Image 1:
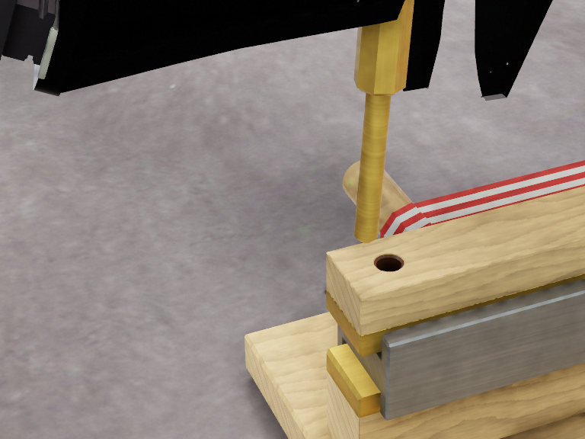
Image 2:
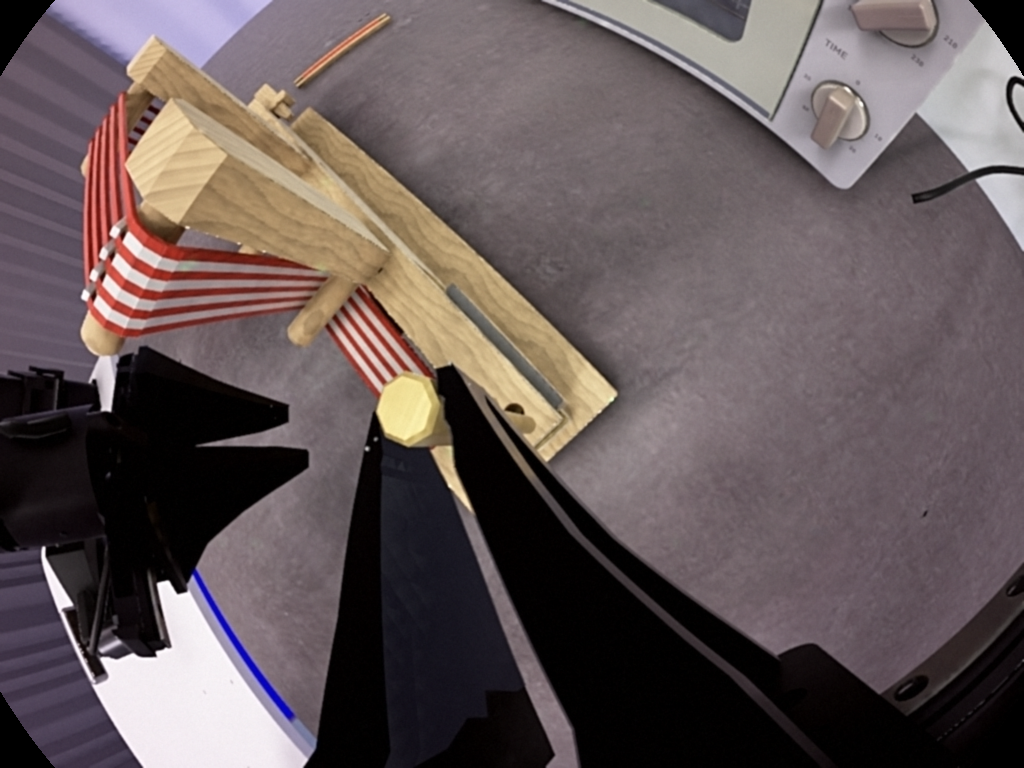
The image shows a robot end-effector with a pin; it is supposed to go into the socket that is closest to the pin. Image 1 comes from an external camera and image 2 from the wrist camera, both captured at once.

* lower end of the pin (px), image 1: (365, 240)
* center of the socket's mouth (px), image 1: (388, 262)
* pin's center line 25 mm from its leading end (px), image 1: (373, 151)
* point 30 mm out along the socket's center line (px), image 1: (391, 163)
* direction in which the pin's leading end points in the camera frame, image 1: [-0.05, 0.86, 0.51]
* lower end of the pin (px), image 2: (528, 425)
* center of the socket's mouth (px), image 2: (514, 413)
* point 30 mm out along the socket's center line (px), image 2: (492, 411)
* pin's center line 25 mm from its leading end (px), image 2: (504, 422)
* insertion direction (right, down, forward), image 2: [0.22, 0.09, 0.97]
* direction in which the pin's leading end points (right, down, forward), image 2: [0.30, 0.13, 0.95]
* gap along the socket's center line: 11 mm
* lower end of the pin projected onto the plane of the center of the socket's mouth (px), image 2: (533, 425)
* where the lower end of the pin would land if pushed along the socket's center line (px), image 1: (364, 274)
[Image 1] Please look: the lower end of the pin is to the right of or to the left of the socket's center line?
left
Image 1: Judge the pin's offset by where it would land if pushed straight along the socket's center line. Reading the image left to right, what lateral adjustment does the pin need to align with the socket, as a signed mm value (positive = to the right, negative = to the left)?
+6 mm
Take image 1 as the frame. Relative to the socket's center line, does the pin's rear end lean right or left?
right
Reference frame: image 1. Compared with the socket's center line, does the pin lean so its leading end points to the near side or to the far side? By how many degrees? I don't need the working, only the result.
near side, 4.1°
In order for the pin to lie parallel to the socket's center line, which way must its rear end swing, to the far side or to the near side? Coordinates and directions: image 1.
near side
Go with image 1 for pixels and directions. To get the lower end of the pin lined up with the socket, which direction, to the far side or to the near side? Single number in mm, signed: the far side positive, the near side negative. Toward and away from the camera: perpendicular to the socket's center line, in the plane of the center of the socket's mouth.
6
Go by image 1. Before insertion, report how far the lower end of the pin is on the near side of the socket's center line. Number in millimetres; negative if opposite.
6
